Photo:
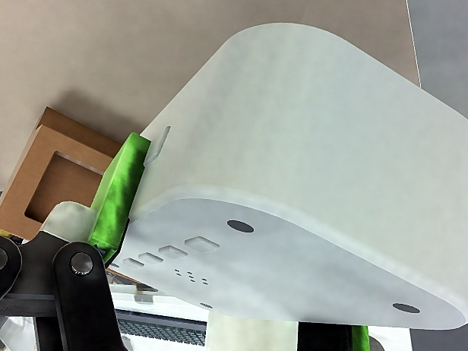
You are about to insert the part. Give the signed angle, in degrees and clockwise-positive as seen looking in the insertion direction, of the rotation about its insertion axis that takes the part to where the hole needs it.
-2.8°
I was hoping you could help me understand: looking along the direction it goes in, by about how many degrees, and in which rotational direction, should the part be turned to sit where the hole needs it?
2.8° counterclockwise
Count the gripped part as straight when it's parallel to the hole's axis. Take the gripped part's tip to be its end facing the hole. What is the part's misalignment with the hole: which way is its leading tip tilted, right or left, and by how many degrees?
Right, 2.9 degrees
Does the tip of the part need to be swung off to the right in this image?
No.
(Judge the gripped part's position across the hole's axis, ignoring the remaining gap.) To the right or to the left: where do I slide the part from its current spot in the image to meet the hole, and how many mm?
To the left, 6 mm
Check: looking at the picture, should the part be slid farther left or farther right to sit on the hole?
Farther left
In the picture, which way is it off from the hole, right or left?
right
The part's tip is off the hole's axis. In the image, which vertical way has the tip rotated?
Down
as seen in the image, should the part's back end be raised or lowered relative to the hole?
it should be lowered.
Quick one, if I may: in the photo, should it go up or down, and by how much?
Up, 14 mm
